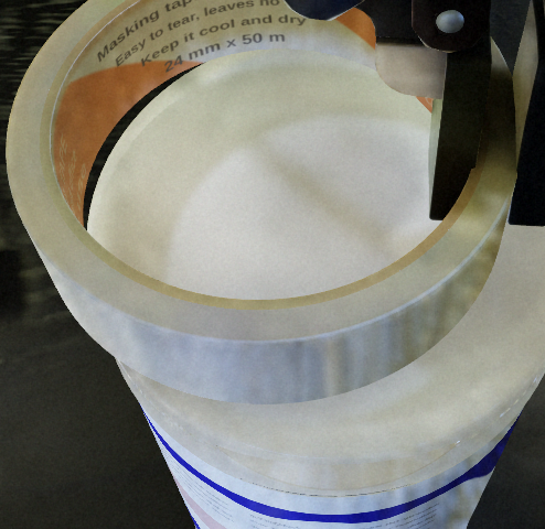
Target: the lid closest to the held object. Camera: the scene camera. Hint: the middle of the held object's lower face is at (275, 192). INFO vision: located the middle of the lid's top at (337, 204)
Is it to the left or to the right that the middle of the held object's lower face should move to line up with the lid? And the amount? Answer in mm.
Right, 12.8 mm
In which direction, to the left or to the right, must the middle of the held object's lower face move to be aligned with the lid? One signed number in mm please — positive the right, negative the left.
+12.8
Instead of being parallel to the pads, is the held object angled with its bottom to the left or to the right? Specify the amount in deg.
Right, 0.6°
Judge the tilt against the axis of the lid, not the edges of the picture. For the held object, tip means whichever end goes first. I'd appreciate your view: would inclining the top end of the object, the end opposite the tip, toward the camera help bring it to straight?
Yes
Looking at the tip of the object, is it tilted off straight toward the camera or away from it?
Toward
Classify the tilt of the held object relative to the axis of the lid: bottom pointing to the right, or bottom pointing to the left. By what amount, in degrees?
Right, 1.3°
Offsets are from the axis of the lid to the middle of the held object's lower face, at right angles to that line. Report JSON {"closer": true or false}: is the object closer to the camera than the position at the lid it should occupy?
{"closer": true}
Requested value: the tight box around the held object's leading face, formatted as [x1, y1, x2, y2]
[43, 24, 504, 404]
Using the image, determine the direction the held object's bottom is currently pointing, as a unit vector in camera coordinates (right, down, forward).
[0.00, 0.52, 0.86]
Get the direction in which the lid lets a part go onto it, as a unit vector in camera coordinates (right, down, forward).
[-0.02, 0.48, 0.88]
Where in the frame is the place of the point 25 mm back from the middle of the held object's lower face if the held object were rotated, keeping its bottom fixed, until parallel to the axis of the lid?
(269, 117)
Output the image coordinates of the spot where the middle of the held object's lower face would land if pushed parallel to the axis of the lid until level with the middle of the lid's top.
(277, 217)
